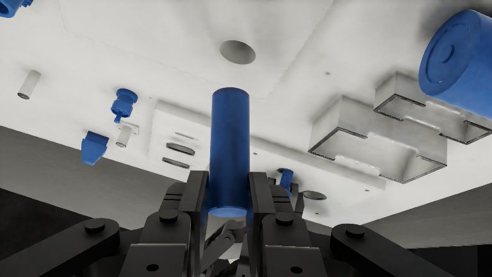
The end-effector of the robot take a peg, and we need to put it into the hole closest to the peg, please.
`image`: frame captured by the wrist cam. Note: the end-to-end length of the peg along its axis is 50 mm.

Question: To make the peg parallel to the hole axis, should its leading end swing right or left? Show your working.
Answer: Leading end at (230, 96)
50 mm back along its center line: (228, 212)
If it were straight, that would be at (198, 207)
The difference has a component of 29.4 px right
At about 2.65 px/mm, that's 29.4 / 2.65 = 11.1 mm
Its tail end leans asin(11.1 / 50) = 13° that way, so its leading end points left
Answer: right
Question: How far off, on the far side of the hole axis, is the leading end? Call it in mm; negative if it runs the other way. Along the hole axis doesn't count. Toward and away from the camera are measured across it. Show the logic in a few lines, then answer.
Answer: Leading end at (230, 96), hole at (237, 53)
Gap along the axis ≈ 22.6 mm
Pushed straight in, it lands at (242, 54)
Its miss has a component of 0.7 px closer to the camera
Scale that way ≈ 1.32 px/mm
Offset = 0.7 / 1.32 = 0.5 mm
Answer: -0.5
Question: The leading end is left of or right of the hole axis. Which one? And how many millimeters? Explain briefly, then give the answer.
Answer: Leading end at (230, 96), hole at (237, 53)
Gap along the axis ≈ 22.6 mm
Pushed straight in, it lands at (242, 54)
Its miss has a component of 5.5 px right
Scale that way ≈ 2.23 px/mm
Offset = 5.5 / 2.23 = 2.5 mm
Answer: right, 2.5 mm
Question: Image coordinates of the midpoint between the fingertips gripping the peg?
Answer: (227, 202)
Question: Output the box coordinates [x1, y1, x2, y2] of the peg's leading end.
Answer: [212, 86, 249, 105]
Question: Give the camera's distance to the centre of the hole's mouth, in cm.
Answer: 18.9 cm
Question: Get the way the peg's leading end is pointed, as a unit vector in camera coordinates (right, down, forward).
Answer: [0.00, -0.92, 0.40]
